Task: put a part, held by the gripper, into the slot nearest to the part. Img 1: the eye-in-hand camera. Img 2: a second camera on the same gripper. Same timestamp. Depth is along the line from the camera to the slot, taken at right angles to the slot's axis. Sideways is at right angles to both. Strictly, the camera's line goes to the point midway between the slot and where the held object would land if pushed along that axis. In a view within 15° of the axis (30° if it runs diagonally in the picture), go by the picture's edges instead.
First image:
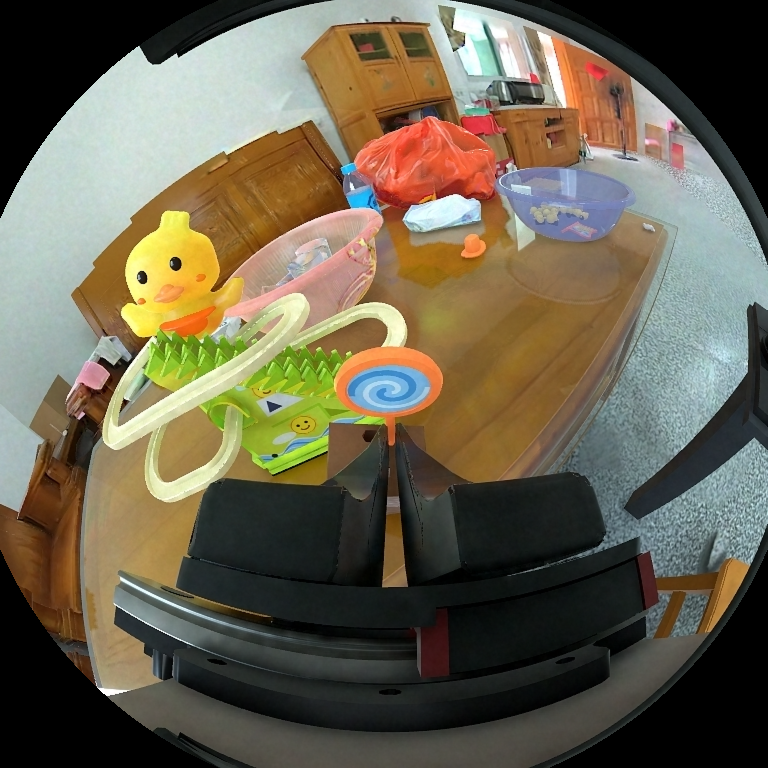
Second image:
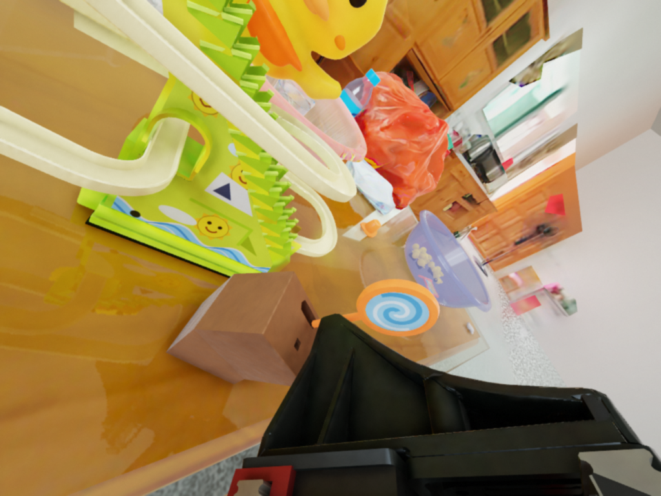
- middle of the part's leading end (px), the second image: (312, 324)
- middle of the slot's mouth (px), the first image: (383, 436)
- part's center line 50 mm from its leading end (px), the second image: (389, 311)
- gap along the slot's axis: 0.3 cm
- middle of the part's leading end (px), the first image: (390, 442)
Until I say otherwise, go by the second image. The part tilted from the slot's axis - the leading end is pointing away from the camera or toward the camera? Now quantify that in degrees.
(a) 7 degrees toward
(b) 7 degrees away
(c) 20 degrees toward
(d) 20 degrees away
b
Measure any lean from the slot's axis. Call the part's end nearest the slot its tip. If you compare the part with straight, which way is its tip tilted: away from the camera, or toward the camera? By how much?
Away from the camera, 7 degrees
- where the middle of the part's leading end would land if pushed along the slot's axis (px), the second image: (308, 324)
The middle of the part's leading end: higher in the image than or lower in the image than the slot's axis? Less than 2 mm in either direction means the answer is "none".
lower
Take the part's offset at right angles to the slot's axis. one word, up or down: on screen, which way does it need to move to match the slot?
up
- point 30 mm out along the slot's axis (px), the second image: (354, 316)
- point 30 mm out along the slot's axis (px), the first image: (394, 414)
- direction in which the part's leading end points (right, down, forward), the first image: [0.04, 0.58, 0.81]
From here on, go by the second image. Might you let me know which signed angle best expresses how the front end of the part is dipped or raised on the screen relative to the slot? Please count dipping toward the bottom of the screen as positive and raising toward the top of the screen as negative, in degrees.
+10°
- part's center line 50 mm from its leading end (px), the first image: (388, 392)
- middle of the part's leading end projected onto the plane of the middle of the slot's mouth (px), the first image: (389, 444)
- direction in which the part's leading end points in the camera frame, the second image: [-0.85, 0.27, 0.44]
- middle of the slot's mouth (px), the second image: (308, 314)
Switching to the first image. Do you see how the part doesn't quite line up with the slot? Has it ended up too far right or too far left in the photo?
It's ended up too far right.
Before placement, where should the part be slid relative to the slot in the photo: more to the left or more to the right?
It should be slid more to the left.
